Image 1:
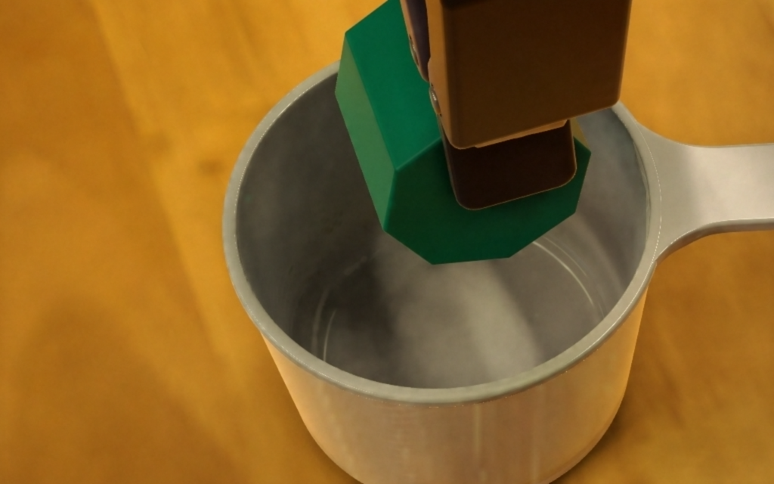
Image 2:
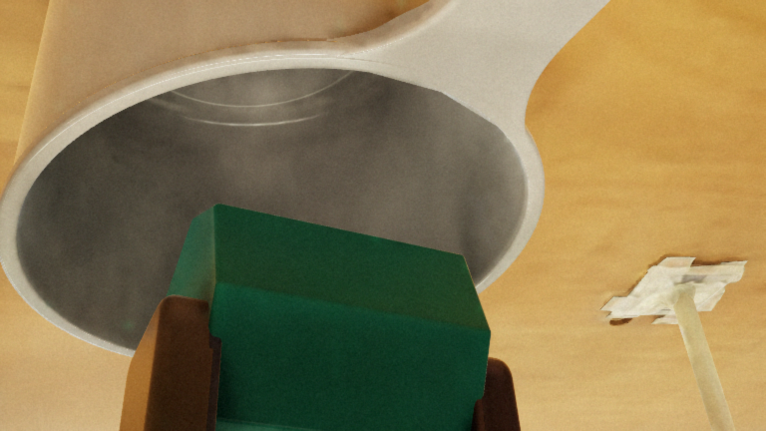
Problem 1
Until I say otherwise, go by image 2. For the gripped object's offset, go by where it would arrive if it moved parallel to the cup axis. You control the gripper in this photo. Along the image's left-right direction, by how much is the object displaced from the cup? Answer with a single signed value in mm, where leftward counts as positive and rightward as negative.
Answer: -1.1 mm

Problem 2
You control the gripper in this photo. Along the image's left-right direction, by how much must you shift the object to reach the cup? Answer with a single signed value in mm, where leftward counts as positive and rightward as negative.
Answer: +1.1 mm

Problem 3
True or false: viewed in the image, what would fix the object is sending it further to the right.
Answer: False

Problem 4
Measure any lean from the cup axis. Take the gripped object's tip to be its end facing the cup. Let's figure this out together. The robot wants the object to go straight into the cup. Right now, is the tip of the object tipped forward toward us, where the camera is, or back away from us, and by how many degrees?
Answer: Back away from us, 18 degrees.
